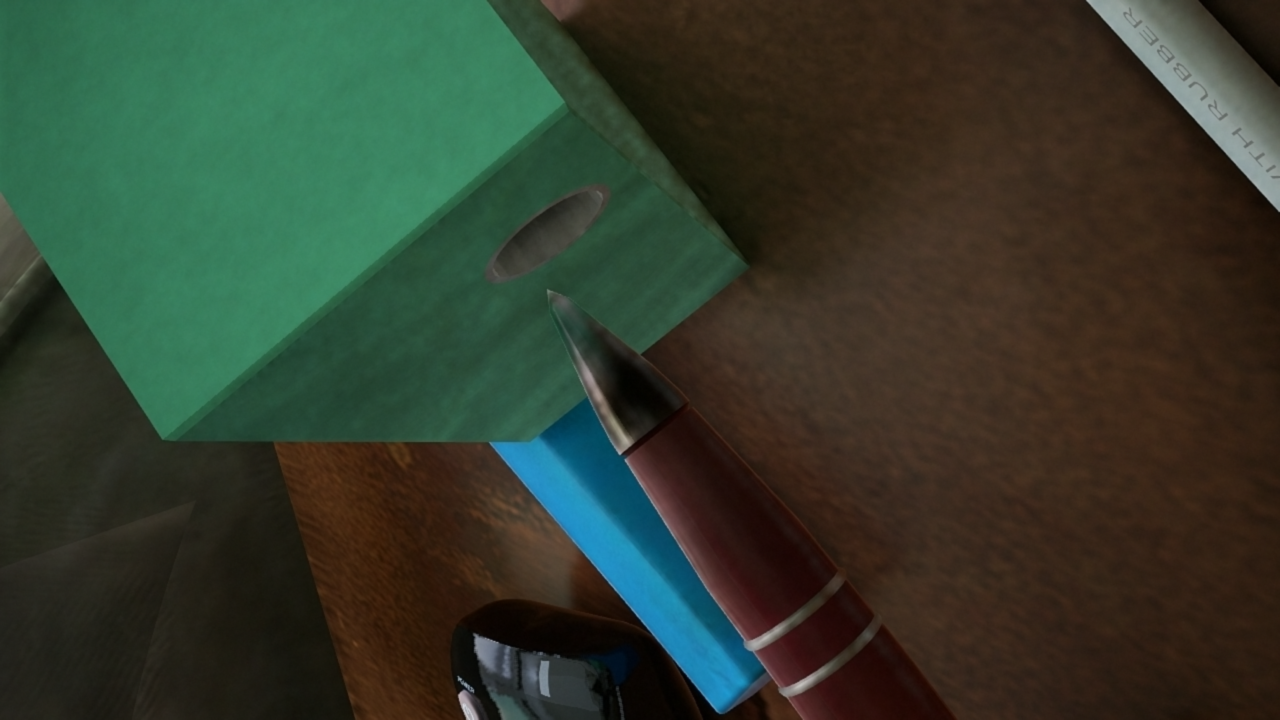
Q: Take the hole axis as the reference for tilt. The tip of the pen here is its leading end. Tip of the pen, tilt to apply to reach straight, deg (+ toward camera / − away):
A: -6.8°
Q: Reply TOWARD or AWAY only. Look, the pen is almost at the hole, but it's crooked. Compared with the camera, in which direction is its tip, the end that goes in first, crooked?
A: TOWARD
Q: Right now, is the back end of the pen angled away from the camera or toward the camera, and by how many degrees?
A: Away from the camera, 6.8 degrees
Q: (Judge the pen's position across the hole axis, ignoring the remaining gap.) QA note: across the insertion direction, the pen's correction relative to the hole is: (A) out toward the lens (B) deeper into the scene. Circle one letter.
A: A
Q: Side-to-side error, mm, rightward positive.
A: -3 mm
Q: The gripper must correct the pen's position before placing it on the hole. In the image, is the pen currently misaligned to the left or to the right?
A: To the left
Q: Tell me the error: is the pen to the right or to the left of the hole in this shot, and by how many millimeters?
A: To the left, 3 millimeters
